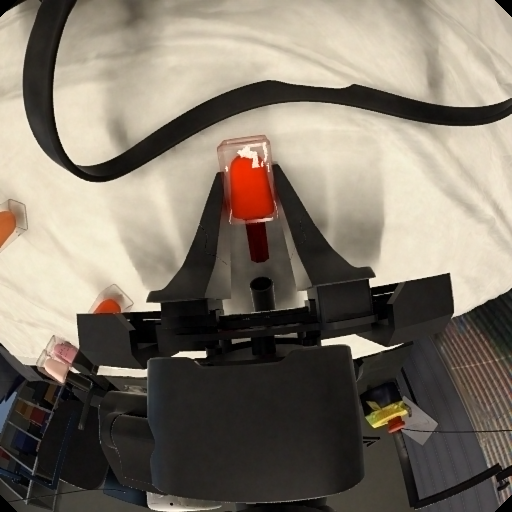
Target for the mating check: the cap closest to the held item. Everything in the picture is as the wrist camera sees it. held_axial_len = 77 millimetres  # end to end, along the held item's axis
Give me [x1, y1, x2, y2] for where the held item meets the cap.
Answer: [220, 200, 360, 340]
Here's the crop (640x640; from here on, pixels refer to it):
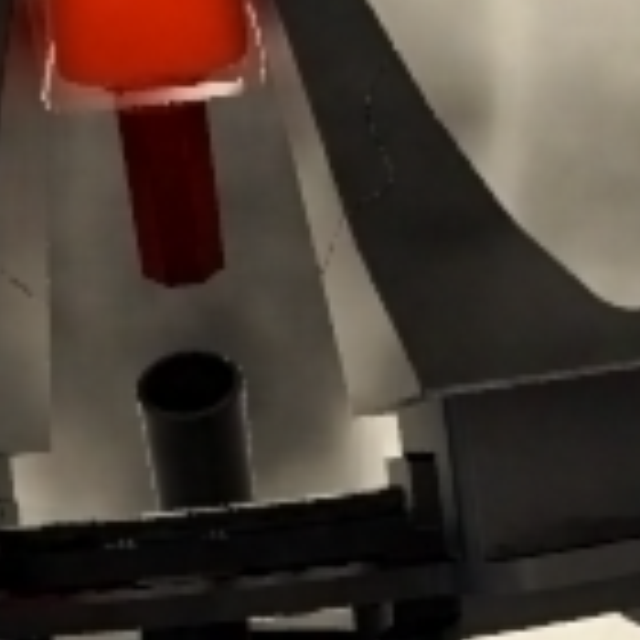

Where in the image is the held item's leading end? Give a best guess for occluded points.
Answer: (183, 261)

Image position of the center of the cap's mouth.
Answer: (188, 382)

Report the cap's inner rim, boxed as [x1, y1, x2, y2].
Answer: [143, 353, 234, 413]

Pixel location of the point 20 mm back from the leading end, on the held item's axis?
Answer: (166, 141)

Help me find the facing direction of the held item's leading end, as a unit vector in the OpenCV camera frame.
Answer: [0.12, 0.82, 0.56]

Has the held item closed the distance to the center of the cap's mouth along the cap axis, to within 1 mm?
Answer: no

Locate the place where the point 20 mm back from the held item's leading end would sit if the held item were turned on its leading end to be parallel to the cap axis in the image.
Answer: (165, 141)

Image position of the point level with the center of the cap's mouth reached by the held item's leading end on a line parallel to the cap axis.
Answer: (199, 372)
